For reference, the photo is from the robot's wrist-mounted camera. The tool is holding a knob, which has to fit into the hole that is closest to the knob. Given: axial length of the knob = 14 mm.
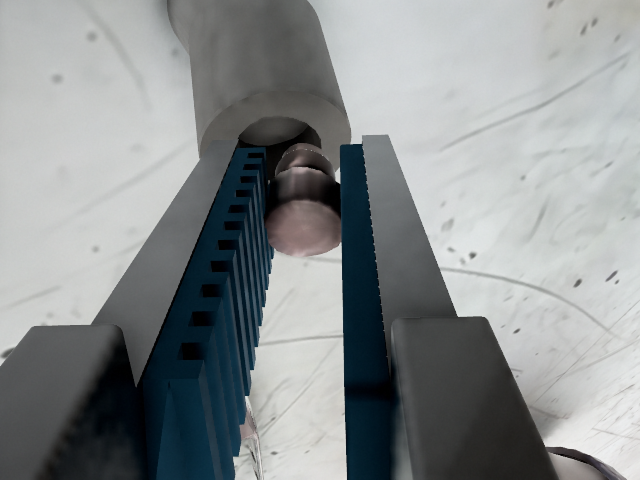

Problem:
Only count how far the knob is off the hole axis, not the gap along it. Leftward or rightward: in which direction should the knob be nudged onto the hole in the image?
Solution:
Leftward
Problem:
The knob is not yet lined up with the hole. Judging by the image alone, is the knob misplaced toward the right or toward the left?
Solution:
Toward the right
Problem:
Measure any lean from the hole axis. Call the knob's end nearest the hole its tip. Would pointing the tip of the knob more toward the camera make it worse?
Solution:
No
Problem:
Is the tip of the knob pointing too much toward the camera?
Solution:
No
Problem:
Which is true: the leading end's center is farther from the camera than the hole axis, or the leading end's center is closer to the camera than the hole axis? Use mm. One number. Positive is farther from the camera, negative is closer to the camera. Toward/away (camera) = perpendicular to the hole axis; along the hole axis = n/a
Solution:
-5
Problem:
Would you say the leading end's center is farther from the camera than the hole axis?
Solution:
No
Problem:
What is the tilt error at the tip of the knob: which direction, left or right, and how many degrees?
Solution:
Right, 10°
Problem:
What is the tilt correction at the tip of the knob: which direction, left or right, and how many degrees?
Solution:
Left, 10°
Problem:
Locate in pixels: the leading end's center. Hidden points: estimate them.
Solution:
[304, 162]
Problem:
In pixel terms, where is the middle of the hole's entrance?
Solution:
[276, 149]
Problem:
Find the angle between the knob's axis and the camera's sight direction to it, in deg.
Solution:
39
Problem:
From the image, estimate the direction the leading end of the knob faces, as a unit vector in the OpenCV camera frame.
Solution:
[0.01, -0.72, 0.69]
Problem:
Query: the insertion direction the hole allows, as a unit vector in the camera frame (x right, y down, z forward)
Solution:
[-0.18, -0.80, 0.57]
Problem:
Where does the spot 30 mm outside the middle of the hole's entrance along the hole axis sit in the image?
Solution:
[307, 312]
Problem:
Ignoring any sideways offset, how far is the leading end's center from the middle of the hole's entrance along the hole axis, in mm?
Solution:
8 mm
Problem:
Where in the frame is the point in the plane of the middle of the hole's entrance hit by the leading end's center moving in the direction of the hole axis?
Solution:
[296, 123]
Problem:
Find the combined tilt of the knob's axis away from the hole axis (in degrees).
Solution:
13
